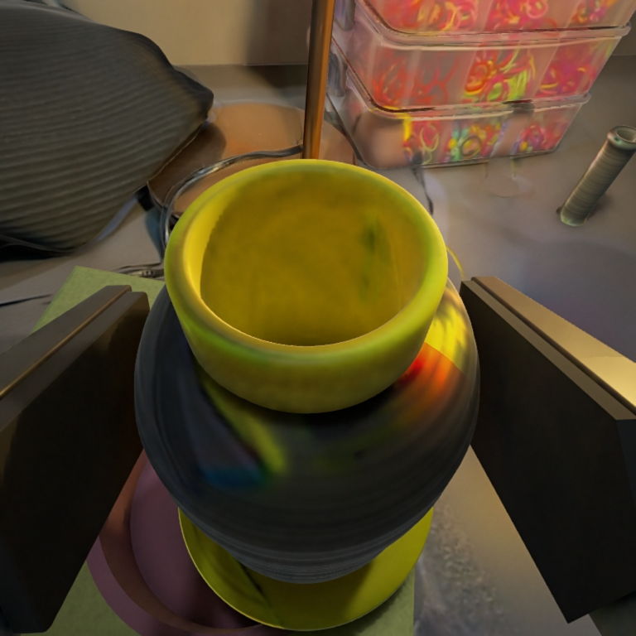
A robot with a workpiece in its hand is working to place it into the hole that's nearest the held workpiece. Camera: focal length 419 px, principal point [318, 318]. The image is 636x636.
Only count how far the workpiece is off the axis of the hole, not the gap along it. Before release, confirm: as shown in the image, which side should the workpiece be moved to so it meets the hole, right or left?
Left
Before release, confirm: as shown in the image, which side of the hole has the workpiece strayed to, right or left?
Right
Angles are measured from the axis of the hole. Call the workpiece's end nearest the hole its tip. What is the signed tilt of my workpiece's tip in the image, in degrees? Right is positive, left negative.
4.2°
